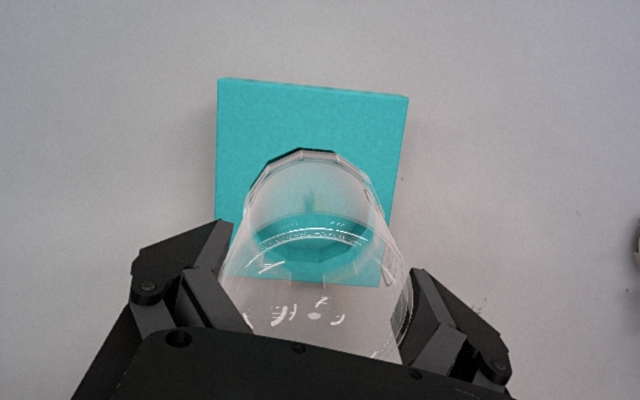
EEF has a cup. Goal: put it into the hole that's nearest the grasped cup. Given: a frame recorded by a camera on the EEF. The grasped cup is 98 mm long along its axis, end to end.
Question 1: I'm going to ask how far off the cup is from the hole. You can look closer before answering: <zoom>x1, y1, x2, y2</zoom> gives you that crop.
<zoom>200, 110, 460, 370</zoom>
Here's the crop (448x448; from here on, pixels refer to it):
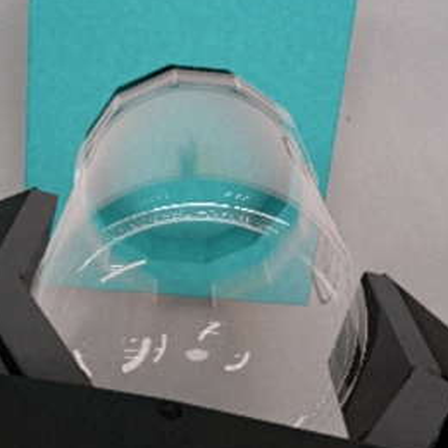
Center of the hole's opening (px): (188, 168)
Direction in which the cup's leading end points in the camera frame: [-0.02, -0.31, 0.95]
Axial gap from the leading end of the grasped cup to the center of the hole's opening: 23 mm
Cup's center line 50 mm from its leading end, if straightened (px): (194, 248)
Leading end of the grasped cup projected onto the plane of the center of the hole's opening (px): (194, 160)

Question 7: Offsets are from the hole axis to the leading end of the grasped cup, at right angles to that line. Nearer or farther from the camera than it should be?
nearer

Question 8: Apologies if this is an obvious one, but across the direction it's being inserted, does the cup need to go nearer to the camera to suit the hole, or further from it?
further

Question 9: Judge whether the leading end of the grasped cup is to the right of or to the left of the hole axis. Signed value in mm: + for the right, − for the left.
2

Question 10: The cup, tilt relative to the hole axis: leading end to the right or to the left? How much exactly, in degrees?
0 degrees
